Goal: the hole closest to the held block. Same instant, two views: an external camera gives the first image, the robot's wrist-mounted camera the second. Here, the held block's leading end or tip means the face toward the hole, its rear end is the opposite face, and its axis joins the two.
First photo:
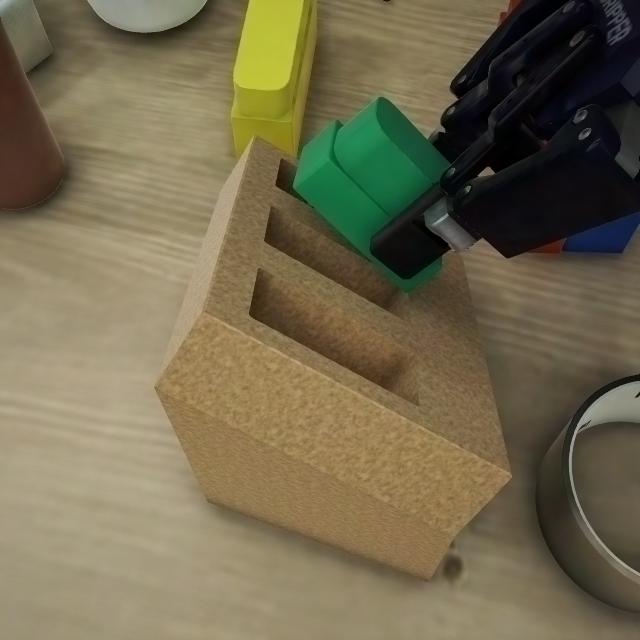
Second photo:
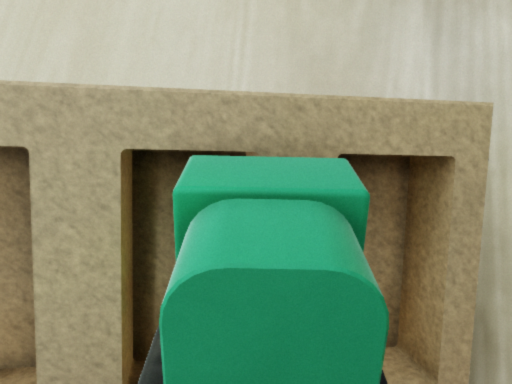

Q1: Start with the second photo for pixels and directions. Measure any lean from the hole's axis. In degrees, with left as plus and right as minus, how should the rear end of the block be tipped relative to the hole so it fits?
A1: -13°
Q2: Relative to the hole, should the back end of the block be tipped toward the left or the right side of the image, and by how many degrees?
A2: Toward the right side, 13 degrees
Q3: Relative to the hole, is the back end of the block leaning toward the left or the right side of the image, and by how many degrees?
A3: Toward the left side, 13 degrees
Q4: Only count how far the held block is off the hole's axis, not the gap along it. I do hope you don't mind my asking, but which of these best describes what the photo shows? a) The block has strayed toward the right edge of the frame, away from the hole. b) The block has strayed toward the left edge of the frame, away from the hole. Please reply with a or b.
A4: a
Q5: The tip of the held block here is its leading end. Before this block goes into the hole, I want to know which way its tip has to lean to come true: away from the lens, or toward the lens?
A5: Away from the lens
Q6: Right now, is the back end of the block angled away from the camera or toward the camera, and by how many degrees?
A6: Away from the camera, 12 degrees
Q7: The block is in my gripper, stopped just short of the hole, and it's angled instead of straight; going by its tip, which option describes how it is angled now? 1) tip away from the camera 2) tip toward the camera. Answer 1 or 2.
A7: 2
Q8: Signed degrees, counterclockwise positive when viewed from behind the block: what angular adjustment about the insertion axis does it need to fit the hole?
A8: -2
